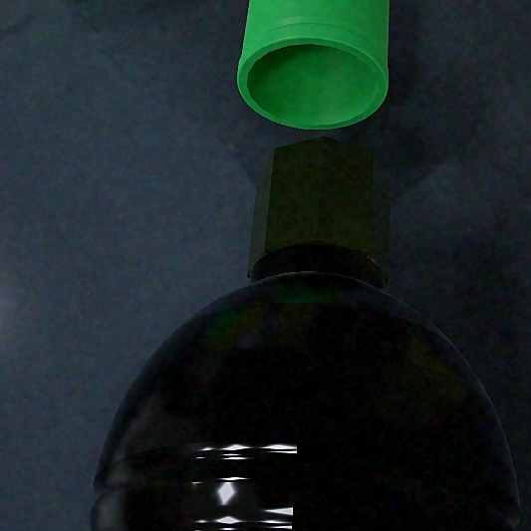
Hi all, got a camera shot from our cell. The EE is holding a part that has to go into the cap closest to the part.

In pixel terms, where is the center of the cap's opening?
(311, 87)

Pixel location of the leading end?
(323, 180)

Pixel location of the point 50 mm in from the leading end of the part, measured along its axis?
(307, 429)

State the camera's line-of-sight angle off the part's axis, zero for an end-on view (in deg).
53 degrees

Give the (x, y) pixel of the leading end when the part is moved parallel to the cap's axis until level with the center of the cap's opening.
(332, 73)

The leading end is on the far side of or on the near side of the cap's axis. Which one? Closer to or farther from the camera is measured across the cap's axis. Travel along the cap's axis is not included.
near side

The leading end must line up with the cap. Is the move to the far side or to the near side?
far side

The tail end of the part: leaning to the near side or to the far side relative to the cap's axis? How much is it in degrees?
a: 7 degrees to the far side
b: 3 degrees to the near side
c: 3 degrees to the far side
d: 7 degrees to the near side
d

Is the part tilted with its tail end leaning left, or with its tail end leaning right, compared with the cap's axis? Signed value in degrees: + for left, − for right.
-1

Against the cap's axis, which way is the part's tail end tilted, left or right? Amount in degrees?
right, 1 degree
